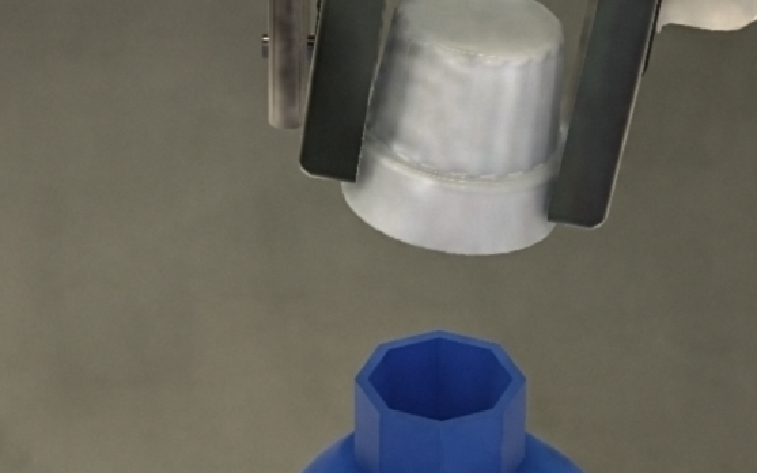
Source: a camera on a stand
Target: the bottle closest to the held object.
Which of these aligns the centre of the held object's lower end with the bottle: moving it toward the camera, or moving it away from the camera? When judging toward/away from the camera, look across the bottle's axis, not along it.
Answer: away
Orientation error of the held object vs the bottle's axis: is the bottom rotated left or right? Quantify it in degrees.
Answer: left, 9°
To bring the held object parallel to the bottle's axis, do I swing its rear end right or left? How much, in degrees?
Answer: left, 9°
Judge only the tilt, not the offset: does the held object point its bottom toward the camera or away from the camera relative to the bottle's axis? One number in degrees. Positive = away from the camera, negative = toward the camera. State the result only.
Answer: -4
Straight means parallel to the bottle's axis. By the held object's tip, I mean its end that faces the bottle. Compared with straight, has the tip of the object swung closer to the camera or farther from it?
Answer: closer
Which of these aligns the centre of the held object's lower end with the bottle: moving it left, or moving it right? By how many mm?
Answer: left, 1.1 mm
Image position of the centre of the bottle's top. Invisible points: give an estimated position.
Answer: (439, 377)
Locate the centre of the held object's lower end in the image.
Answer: (449, 202)
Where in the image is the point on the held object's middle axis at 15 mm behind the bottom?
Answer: (470, 86)
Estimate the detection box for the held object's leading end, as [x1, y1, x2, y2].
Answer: [341, 149, 556, 257]
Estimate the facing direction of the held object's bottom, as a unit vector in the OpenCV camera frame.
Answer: [-0.15, 0.87, 0.48]
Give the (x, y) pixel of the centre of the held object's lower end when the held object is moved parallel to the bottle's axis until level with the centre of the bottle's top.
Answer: (448, 387)
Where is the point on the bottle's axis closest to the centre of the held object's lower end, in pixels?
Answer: (439, 193)
